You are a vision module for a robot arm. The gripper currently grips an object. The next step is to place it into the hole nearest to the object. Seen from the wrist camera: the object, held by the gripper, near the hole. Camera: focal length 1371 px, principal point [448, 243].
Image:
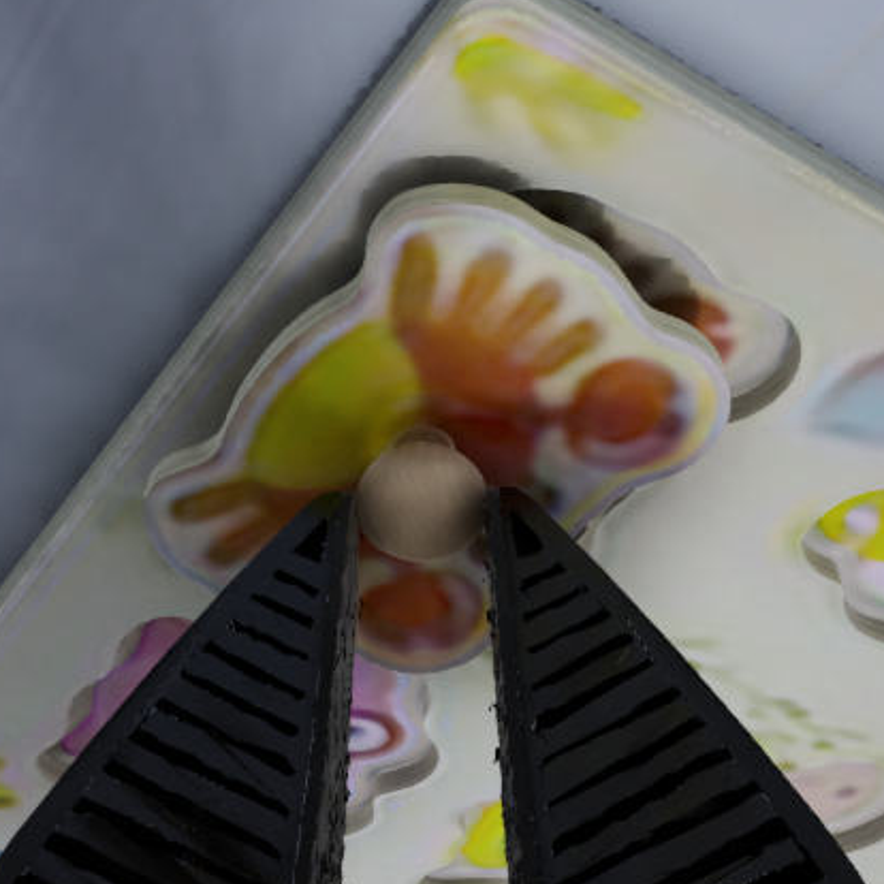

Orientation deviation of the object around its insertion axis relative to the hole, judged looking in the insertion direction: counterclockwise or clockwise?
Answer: clockwise
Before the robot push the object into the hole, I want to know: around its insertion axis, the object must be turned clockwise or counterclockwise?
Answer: Counterclockwise
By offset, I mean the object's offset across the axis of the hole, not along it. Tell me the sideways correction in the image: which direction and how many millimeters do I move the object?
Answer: Right, 9.6 mm
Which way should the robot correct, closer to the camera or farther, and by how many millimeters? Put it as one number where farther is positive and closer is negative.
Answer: +4.9 mm
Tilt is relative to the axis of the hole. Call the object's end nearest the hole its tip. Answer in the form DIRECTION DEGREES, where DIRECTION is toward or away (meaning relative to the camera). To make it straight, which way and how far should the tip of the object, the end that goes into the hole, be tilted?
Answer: toward 7.8
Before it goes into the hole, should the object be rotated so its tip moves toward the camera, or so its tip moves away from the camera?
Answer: It should be rotated so its tip moves toward the camera.
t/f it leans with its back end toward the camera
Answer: true
